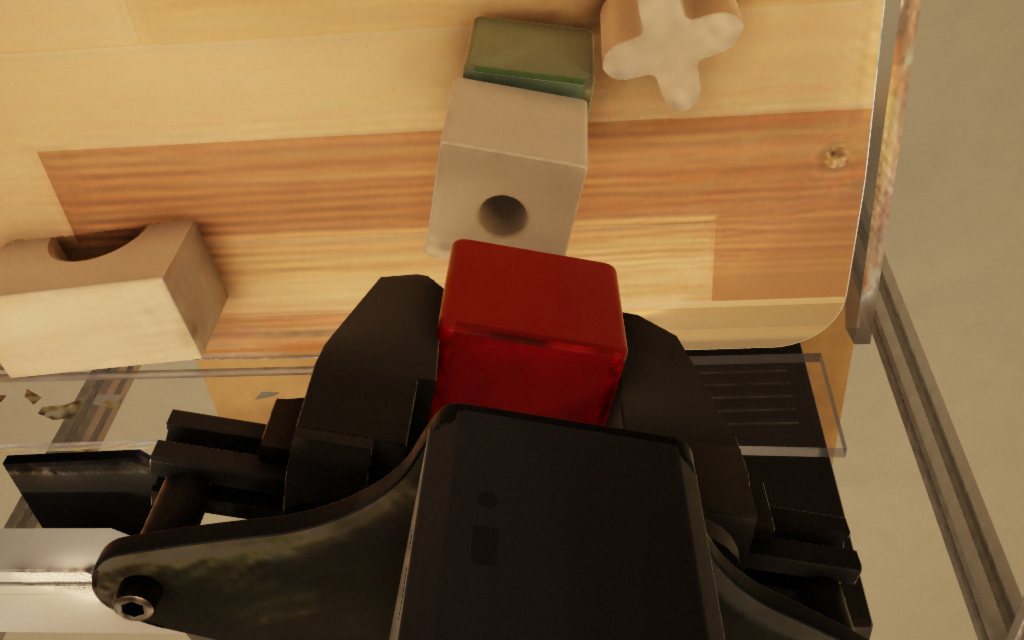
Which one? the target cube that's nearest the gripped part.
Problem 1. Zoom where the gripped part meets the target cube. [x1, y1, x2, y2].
[180, 50, 650, 520]
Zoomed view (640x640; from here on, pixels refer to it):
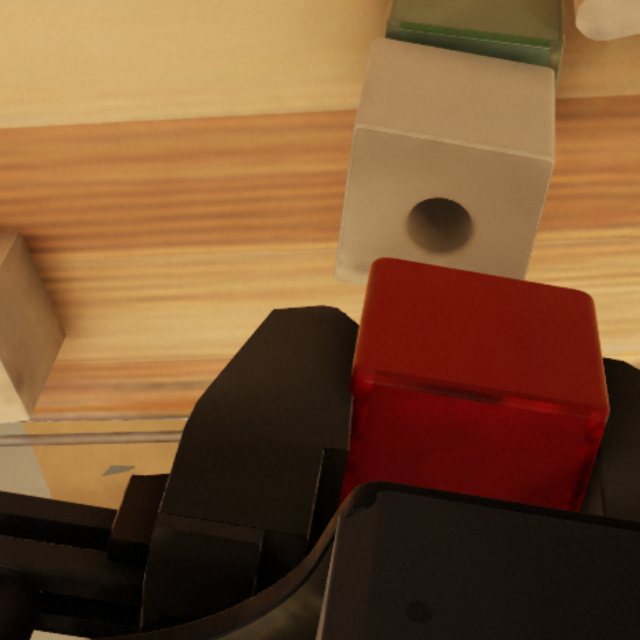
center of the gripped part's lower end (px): [462, 367]
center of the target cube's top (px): [439, 224]
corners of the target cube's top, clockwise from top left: [352, 124], [557, 159], [518, 314], [331, 283]
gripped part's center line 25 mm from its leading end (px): [460, 477]
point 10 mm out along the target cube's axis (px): [435, 262]
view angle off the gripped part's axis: 32°
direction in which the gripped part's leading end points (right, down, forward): [0.02, -0.53, 0.85]
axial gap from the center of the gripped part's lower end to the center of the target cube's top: 33.6 mm
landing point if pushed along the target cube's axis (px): [473, 227]
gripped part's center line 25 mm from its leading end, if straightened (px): [452, 500]

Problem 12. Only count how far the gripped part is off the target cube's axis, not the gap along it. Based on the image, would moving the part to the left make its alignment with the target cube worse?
No

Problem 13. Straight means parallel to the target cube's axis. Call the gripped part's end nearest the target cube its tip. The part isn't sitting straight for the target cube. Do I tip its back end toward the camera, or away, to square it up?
Away

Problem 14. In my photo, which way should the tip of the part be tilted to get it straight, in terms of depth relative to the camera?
Toward the camera

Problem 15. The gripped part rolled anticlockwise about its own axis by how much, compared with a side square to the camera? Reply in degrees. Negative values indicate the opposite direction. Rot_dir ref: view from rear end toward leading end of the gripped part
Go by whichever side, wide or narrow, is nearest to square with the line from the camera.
-10
